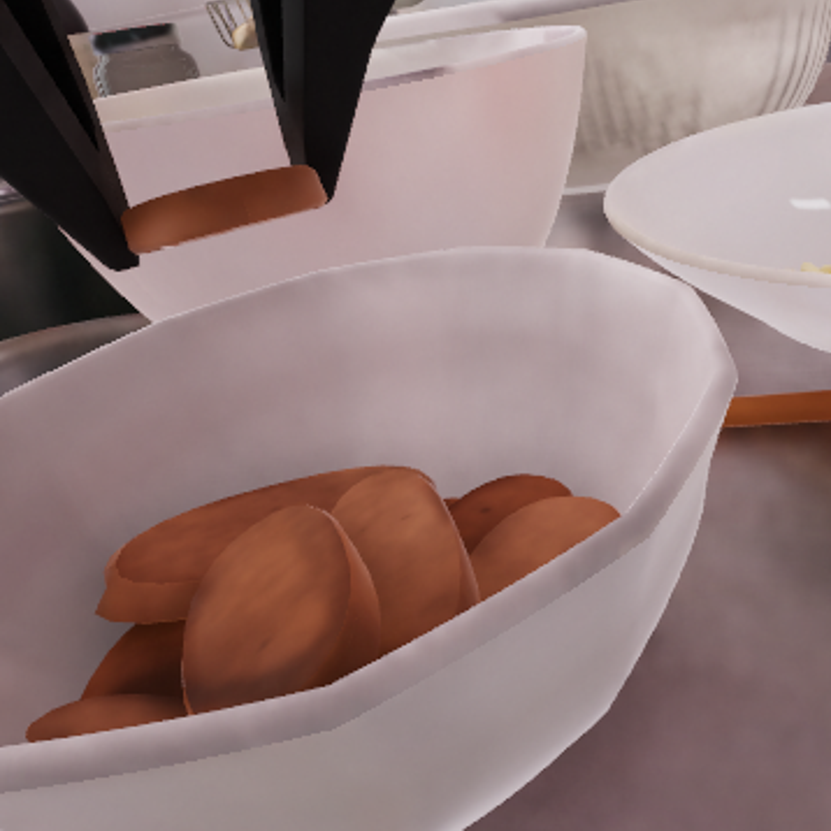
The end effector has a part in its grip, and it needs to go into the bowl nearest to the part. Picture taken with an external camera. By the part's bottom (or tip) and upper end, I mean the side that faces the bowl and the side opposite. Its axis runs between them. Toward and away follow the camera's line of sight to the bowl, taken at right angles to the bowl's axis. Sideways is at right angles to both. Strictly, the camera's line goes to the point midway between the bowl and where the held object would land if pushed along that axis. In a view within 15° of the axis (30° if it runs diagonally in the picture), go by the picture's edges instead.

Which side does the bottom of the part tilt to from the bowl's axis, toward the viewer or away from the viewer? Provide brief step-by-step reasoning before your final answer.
If it were straight, the part would be seen about 78° from end-on
It's seen about 90° from end-on
Its upper end leans 90 - 78 = 12° away from the viewer, so its bottom points toward the viewer
Answer: Toward
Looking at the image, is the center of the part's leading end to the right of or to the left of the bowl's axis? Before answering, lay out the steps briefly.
Bottom at (229, 231), bowl at (321, 384)
Gap along the axis ≈ 24.0 mm
Pushed straight in, it lands at (277, 387)
Its miss has a component of 43.1 px to the left
Scale that way ≈ 7.52 px/mm
Offset = 43.1 / 7.52 = 5.7 mm
Answer: Left
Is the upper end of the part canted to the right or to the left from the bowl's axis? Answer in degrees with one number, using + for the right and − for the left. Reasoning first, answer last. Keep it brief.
Bottom at (229, 231)
10 mm back along its center line: (207, 159)
If it were straight, that would be at (208, 159)
The difference has a component of 1.4 px to the left
At about 8.25 px/mm, that's 1.4 / 8.25 = 0.2 mm
Its upper end leans asin(0.2 / 10) = 1° that way, so its bottom points to the right
Answer: -1
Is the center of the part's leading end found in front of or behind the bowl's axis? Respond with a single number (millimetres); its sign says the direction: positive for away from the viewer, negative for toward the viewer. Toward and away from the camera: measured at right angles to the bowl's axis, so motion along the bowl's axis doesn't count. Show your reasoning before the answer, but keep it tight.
Bottom at (229, 231), bowl at (321, 384)
Gap along the axis ≈ 24.0 mm
Pushed straight in, it lands at (277, 387)
Its miss has a component of 10.9 px away from the viewer
Scale that way ≈ 2.73 px/mm
Offset = 10.9 / 2.73 = 4.0 mm
Answer: 4.0
